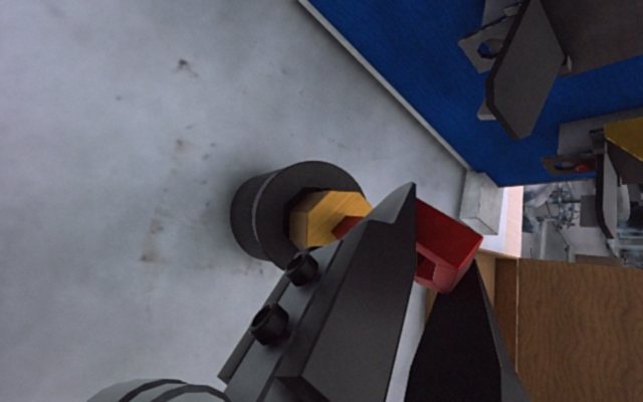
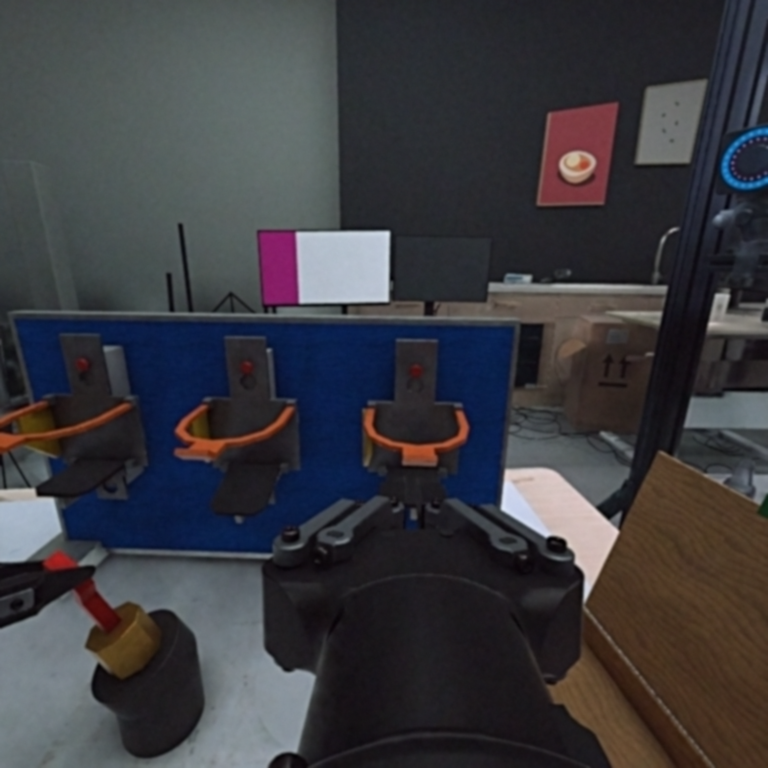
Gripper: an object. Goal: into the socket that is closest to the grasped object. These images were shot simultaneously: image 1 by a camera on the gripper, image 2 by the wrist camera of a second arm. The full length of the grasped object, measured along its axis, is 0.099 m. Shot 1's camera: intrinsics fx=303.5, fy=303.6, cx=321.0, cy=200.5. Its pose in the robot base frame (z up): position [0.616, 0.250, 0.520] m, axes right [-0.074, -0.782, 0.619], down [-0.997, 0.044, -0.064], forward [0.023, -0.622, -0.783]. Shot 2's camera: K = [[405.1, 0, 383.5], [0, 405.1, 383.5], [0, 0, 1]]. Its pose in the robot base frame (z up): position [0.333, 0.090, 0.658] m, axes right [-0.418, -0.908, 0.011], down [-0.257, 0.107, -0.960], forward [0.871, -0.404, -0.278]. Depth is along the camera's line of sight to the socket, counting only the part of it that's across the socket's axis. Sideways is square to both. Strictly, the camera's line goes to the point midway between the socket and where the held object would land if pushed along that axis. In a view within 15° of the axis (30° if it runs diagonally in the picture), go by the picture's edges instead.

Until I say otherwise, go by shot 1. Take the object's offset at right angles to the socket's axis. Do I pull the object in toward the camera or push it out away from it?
Pull it in toward the camera, 3 mm.
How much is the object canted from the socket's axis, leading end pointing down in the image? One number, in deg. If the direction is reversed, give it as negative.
4
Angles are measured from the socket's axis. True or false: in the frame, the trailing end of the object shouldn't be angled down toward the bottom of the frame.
False
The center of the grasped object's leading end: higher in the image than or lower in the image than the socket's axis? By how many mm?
2 mm lower
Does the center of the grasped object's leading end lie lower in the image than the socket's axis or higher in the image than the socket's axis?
lower
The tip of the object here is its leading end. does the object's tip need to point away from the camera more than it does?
yes
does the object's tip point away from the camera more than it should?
no
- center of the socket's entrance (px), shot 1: (315, 219)
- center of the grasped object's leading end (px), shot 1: (320, 225)
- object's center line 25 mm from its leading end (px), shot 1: (338, 228)
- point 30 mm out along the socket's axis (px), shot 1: (334, 226)
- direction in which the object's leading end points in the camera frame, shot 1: [-0.33, 0.02, 0.94]
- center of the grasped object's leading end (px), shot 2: (137, 652)
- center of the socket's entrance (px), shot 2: (136, 651)
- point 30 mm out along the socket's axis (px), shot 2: (110, 628)
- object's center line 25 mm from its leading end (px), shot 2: (117, 630)
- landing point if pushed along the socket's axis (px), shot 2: (138, 653)
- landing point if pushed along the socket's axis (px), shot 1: (319, 225)
